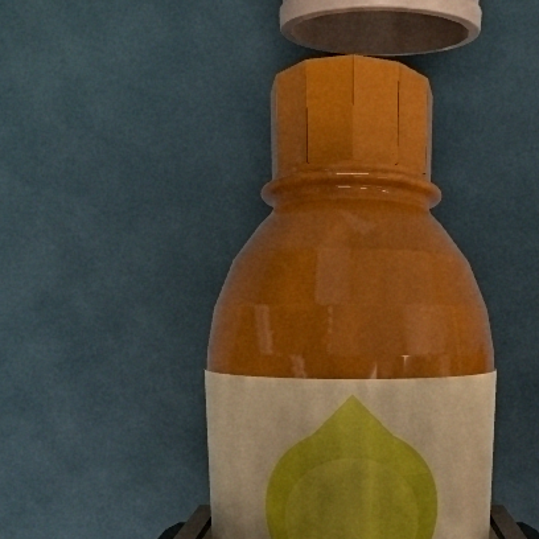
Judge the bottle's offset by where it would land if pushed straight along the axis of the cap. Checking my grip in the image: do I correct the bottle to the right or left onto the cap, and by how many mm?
Right, 5.9 mm
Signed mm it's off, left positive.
5.9 mm
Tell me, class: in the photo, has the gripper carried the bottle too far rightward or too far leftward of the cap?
It has carried it too far leftward.
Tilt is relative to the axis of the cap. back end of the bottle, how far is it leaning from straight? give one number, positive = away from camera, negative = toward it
-14°
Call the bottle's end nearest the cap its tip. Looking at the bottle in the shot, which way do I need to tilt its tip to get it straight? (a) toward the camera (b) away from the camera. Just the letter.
a
